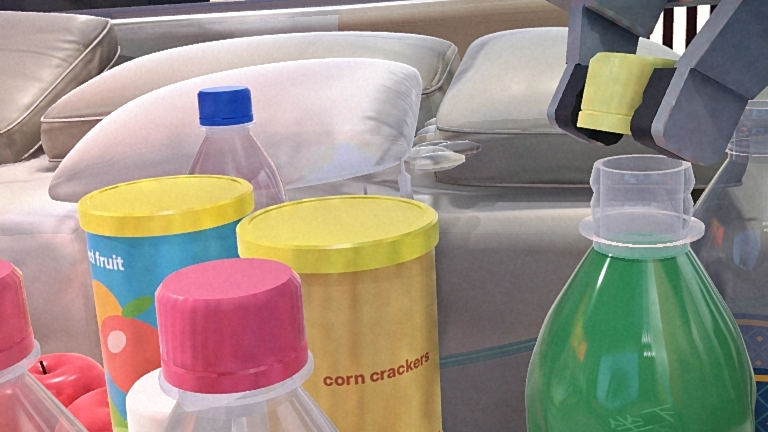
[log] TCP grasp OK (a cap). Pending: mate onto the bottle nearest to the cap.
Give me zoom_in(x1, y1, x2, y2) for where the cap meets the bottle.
zoom_in(530, 40, 730, 240)
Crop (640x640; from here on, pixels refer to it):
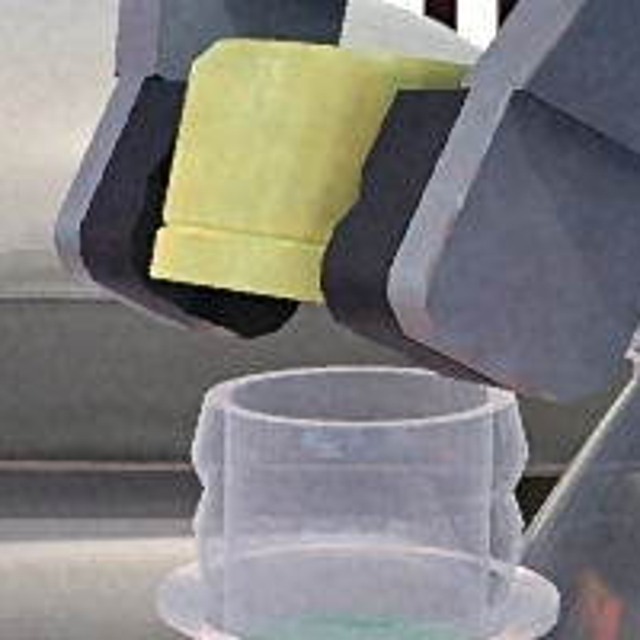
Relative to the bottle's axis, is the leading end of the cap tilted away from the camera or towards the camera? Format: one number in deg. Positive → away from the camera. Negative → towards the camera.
-10
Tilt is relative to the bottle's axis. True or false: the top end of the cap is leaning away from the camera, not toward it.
True
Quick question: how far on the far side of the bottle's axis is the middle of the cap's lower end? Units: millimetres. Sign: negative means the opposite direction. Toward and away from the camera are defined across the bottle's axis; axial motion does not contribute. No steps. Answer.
-7.6
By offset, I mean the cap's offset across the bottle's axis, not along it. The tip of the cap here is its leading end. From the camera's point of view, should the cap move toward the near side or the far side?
Toward the far side.
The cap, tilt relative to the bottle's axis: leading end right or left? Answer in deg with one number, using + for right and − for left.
-9
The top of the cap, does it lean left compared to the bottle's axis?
no
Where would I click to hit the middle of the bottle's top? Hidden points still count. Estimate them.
(358, 395)
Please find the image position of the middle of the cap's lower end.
(342, 305)
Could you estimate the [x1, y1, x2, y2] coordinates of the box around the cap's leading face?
[150, 276, 540, 335]
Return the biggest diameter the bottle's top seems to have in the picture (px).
314 px
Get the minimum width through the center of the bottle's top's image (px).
61 px
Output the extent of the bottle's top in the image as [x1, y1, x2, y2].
[203, 366, 517, 427]
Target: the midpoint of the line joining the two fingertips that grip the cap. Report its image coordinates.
(280, 346)
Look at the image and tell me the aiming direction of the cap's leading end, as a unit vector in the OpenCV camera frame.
[-0.15, 0.98, 0.13]
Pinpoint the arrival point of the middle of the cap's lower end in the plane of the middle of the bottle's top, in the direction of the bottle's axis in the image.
(341, 414)
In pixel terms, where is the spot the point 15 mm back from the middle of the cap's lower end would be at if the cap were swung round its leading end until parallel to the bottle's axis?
(345, 119)
